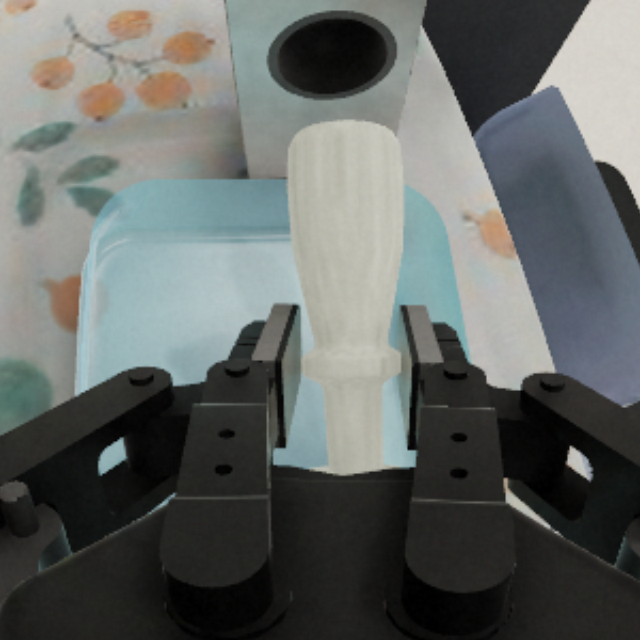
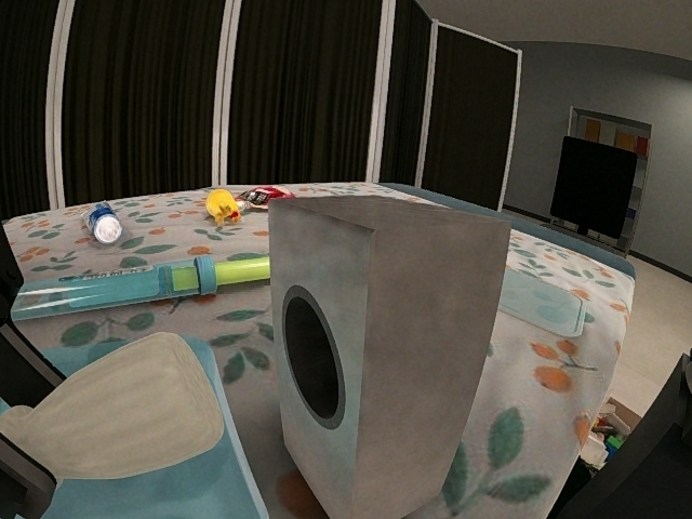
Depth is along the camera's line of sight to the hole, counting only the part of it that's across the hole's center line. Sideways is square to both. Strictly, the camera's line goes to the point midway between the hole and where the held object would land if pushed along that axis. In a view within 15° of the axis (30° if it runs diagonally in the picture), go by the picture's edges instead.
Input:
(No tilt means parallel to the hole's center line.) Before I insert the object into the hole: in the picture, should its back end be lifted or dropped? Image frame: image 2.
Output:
Lifted

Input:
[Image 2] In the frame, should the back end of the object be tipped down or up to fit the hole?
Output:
up

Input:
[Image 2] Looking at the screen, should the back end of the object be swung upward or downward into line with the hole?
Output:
upward

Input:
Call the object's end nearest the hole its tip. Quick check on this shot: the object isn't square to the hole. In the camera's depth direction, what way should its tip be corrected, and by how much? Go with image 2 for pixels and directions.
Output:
Away from the camera, 13.8°

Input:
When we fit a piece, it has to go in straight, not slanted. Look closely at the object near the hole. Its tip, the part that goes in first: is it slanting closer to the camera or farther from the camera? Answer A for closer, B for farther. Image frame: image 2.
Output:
A

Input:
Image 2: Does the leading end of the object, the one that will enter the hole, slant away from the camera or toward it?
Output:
toward
